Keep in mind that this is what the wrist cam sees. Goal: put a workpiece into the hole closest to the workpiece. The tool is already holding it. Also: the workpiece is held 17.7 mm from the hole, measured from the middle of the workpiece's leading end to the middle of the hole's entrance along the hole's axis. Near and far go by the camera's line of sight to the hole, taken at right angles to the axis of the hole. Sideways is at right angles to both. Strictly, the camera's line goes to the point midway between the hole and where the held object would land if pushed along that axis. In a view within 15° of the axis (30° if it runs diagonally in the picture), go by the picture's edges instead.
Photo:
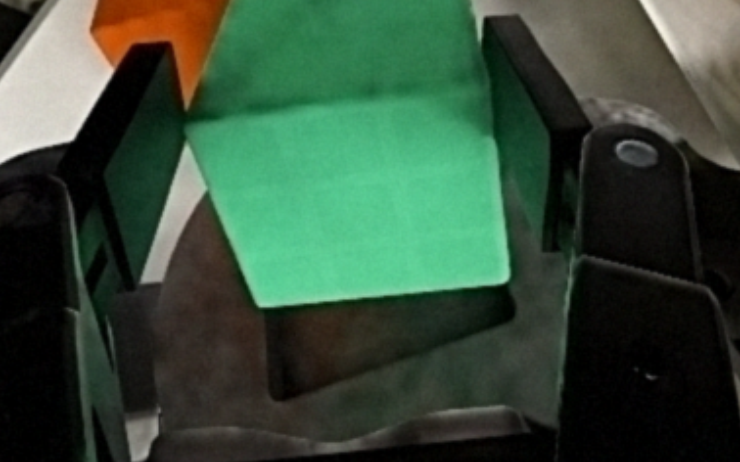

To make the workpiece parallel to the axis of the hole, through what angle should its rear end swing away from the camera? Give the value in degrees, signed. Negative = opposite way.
-4

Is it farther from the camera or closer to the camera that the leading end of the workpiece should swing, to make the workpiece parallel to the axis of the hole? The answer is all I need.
Farther

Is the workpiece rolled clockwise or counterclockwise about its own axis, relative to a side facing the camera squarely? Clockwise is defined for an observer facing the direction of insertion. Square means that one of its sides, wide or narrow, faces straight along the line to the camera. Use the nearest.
Clockwise

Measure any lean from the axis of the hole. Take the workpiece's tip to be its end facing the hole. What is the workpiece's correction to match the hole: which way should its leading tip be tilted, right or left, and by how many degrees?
Right, 5 degrees

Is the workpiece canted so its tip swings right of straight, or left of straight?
Left

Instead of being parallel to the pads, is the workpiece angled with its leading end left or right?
Right

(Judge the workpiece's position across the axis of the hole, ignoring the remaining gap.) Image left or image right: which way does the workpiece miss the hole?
Image right

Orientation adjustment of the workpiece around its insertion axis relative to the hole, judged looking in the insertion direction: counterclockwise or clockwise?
counterclockwise

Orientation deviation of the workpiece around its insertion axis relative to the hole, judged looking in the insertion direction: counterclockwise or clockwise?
clockwise
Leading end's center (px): (380, 200)
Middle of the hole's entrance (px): (370, 249)
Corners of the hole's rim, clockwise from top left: (257, 197), (446, 132), (521, 317), (268, 407)
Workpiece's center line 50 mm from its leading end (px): (336, 54)
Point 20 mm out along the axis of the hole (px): (350, 209)
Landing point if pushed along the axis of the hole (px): (395, 236)
